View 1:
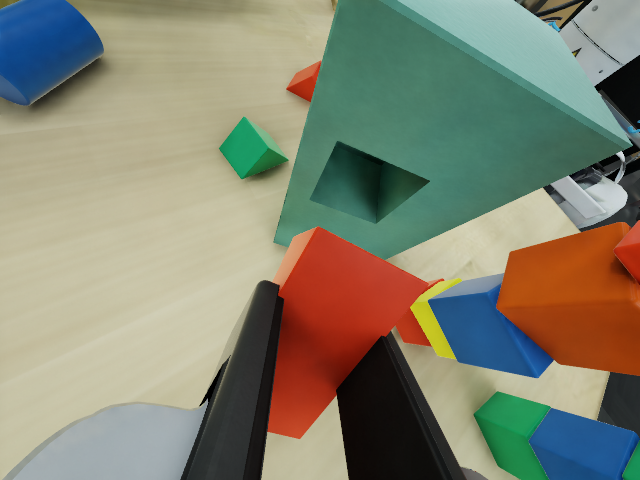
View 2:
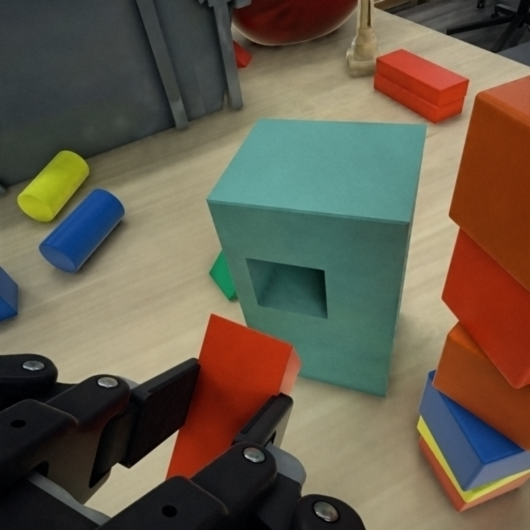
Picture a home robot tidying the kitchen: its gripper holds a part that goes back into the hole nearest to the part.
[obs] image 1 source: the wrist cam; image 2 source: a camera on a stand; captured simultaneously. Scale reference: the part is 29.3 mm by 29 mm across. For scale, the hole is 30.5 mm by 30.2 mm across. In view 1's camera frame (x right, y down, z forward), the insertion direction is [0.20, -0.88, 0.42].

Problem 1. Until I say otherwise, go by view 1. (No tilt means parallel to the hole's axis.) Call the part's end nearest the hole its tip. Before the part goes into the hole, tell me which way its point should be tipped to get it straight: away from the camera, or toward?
Away
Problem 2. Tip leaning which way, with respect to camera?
Toward the camera.
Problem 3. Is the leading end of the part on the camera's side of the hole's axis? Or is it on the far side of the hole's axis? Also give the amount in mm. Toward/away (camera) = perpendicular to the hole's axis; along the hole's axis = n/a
3.9 mm to the camera's side
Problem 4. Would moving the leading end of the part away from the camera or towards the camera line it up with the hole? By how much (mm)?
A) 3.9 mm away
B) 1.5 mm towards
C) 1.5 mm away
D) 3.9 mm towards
A
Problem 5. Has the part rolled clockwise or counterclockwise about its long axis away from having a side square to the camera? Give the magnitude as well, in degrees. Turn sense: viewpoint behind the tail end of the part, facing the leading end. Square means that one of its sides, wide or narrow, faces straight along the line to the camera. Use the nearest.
23 deg clockwise
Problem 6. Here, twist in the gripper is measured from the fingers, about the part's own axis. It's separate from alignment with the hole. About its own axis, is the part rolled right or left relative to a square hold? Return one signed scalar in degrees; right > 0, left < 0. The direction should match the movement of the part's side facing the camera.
-1
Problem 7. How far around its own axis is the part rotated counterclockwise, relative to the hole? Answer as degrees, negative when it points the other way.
-5
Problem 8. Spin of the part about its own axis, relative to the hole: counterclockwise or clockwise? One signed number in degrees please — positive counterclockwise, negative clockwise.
-5
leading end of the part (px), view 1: x=349, y=255
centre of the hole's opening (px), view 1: x=361, y=191
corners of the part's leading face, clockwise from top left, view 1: x=293, y=235, x=318, y=225, x=430, y=283, x=366, y=271
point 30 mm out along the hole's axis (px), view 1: x=349, y=273
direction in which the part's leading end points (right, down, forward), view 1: [0.40, -0.90, 0.17]
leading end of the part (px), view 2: x=259, y=339
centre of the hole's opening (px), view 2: x=288, y=289
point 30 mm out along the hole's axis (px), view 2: x=262, y=355
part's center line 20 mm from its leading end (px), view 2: x=235, y=394
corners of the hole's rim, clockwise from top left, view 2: x=245, y=257, x=324, y=270, x=327, y=319, x=258, y=305
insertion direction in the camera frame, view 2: [0.33, -0.73, 0.60]
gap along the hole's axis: 26.0 mm
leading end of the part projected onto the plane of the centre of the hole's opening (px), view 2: x=281, y=283
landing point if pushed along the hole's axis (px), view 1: x=360, y=183
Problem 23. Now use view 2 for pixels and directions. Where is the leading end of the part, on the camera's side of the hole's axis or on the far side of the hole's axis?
camera's side
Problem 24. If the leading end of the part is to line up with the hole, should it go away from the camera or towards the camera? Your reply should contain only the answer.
away
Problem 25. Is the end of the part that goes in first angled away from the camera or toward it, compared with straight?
toward
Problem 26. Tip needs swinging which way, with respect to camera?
Away from the camera.
